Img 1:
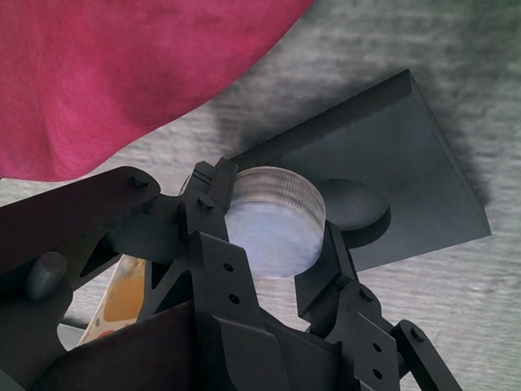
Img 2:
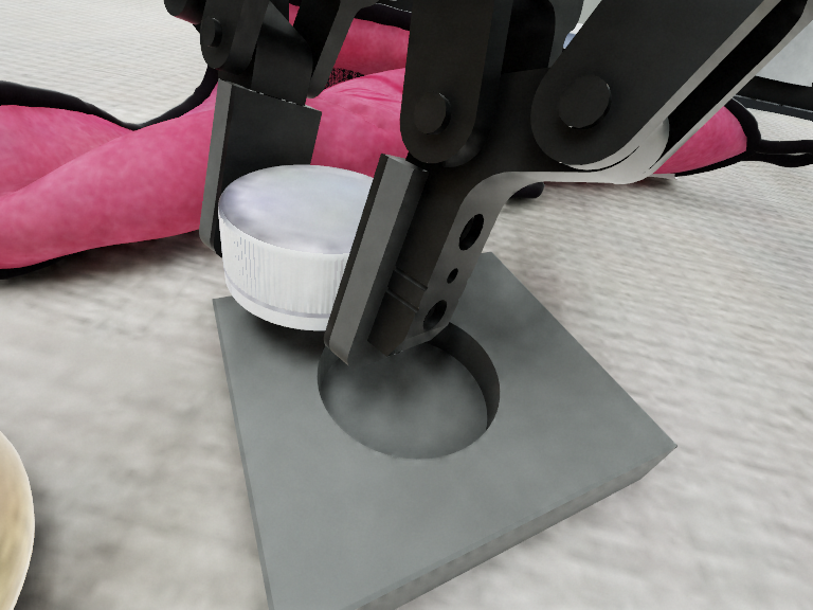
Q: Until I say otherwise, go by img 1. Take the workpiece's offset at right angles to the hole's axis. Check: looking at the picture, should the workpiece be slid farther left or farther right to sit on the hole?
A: Farther right

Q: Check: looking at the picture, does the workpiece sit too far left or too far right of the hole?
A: Too far left

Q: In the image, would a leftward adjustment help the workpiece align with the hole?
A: No

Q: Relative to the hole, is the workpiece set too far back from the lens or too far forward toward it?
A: Too far forward toward the lens, 11.7 mm.

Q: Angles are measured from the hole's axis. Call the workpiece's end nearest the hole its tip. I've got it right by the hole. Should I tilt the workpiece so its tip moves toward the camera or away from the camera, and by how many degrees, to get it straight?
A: Tip toward the camera, 3°

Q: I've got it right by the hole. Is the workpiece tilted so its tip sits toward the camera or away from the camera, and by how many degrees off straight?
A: Tip away from the camera, 3°

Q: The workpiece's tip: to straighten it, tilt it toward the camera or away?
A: Toward, by 3°.
